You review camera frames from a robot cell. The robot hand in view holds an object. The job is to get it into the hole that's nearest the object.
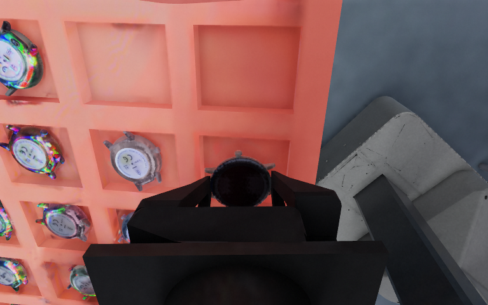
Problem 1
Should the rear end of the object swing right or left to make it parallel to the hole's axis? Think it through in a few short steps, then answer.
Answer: Leading end at (240, 178)
10 mm back along its center line: (240, 185)
If it were straight, that would be at (239, 185)
The difference has a component of 1.8 px right
At about 1.43 px/mm, that's 1.8 / 1.43 = 1.3 mm
Its rear end leans asin(1.3 / 10) = 7° that way, so its leading end points left
Final answer: Left
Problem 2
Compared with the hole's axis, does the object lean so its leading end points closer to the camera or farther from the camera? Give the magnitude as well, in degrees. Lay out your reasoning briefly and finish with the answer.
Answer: If it were straight, the object would be seen about 32° from end-on
It's seen about 31° from end-on
Its rear end leans 32 - 31 = 1° closer to the camera, so its leading end points farther from the camera
Final answer: 1 deg farther
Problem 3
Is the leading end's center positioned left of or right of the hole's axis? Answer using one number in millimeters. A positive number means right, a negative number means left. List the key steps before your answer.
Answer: Leading end at (240, 178), hole at (243, 170)
Gap along the axis ≈ 11.9 mm
Pushed straight in, it lands at (242, 170)
Its miss has a component of 0.8 px left
Scale that way ≈ 1.3 px/mm
Offset = 0.8 / 1.3 = 0.6 mm
Final answer: -0.6
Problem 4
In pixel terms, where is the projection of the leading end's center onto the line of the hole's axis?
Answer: (241, 178)
